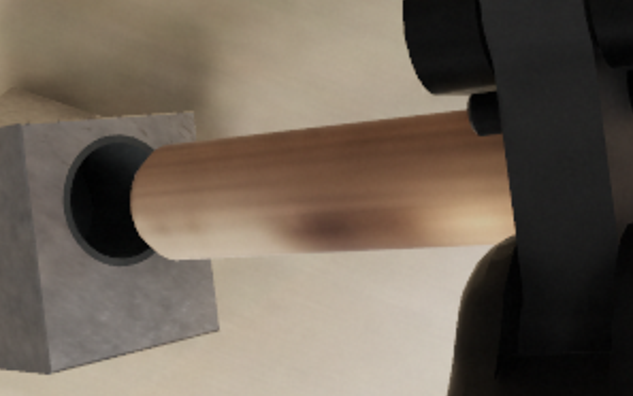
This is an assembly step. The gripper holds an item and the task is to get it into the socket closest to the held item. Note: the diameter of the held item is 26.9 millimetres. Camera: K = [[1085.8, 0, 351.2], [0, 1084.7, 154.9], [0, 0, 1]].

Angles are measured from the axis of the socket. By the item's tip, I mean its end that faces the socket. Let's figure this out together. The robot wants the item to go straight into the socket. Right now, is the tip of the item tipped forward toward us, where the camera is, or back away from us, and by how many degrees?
Forward toward us, 14.1 degrees.
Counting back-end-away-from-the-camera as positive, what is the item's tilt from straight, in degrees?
14.1 degrees
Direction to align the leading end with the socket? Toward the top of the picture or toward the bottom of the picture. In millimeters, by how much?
up, 2 mm
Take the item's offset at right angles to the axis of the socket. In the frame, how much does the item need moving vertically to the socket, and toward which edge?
2 mm, toward the top edge
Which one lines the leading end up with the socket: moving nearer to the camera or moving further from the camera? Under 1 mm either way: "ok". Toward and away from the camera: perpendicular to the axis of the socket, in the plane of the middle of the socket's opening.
ok
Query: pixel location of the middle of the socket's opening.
(121, 200)
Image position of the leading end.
(162, 203)
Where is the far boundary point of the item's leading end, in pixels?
(194, 199)
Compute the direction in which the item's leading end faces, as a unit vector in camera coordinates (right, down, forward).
[-0.86, 0.09, 0.51]
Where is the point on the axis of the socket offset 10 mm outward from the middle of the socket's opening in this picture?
(145, 198)
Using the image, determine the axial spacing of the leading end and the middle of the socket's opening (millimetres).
17 mm
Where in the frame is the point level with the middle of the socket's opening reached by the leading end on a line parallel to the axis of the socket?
(121, 206)
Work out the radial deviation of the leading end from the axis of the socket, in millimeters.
2 mm
